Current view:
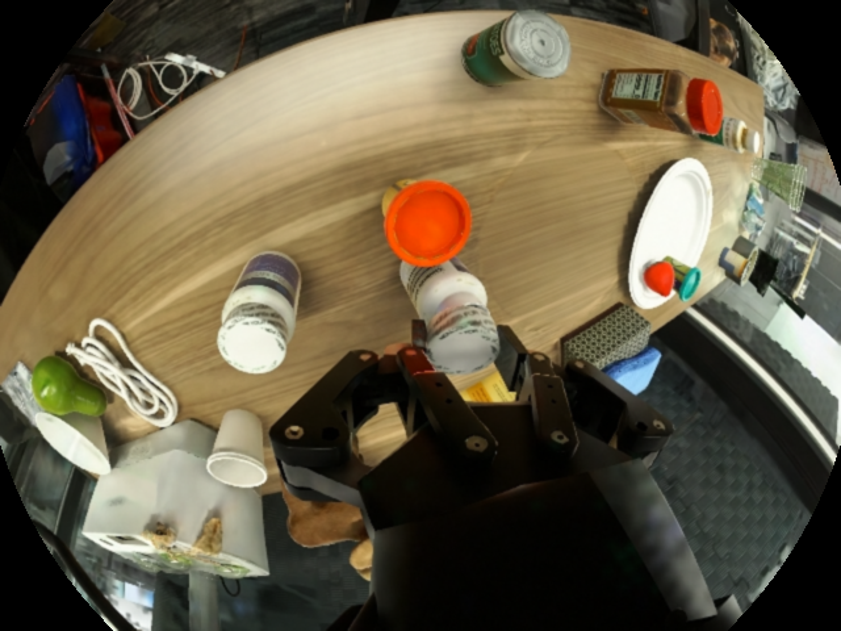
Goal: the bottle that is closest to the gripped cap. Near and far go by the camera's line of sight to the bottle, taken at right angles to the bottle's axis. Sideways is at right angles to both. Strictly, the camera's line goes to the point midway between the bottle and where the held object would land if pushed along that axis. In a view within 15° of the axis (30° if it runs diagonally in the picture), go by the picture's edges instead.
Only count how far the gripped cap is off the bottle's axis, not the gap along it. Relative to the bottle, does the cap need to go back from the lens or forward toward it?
Back from the lens, 6 mm.
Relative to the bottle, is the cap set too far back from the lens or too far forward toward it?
Too far forward toward the lens, 6 mm.
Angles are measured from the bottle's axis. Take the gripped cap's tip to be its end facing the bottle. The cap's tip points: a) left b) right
b
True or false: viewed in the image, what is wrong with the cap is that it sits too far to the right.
False
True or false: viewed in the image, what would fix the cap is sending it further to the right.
True
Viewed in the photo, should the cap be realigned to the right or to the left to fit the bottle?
Right
